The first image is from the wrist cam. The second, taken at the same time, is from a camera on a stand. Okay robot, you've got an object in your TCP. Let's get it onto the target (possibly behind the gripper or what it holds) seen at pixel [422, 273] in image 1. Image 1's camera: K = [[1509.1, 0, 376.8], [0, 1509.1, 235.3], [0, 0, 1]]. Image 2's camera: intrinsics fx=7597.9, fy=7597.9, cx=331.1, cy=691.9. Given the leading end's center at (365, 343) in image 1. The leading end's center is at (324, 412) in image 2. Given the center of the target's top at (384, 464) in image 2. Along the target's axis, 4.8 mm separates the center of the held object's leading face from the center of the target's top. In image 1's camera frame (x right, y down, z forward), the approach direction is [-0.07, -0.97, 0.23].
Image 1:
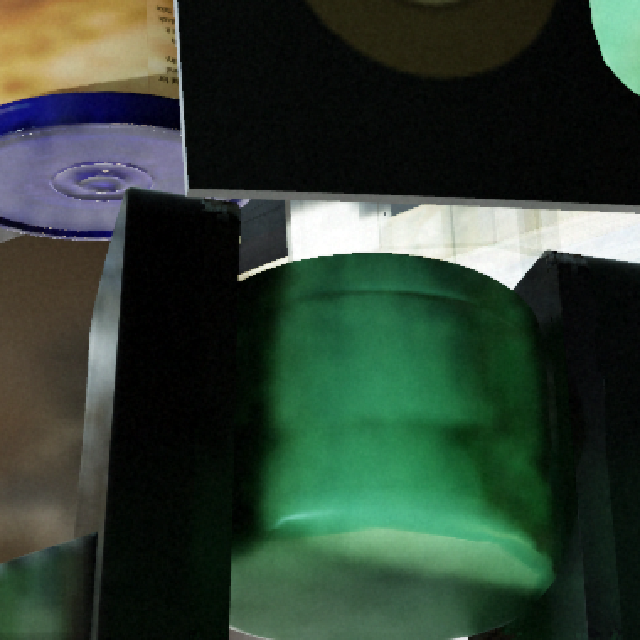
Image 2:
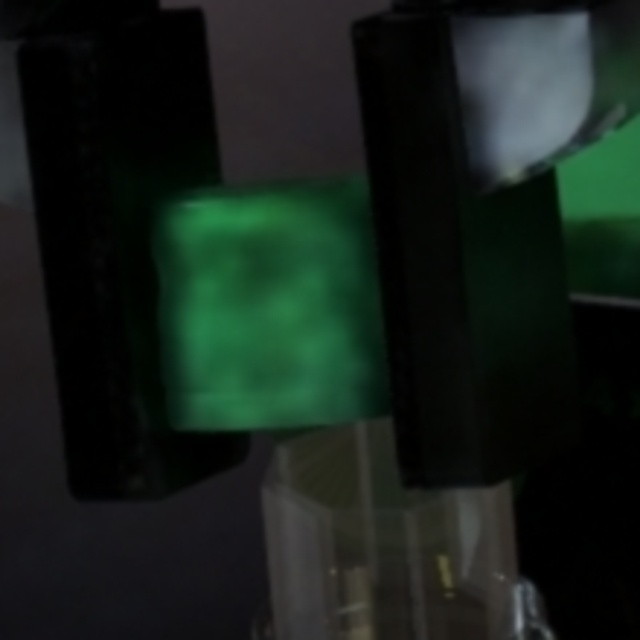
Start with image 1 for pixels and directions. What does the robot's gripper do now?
Tilt the object's rear end 20° away from the camera, pivoting on its leading end. Move the object 4.5 mm right. Then slide it straight on.
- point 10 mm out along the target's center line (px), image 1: (433, 411)
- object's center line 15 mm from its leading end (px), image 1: (369, 541)
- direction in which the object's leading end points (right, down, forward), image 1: [-0.02, -0.84, 0.55]
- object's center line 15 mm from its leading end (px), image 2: (306, 227)
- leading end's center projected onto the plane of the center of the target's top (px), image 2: (329, 467)
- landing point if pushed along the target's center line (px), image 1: (360, 278)
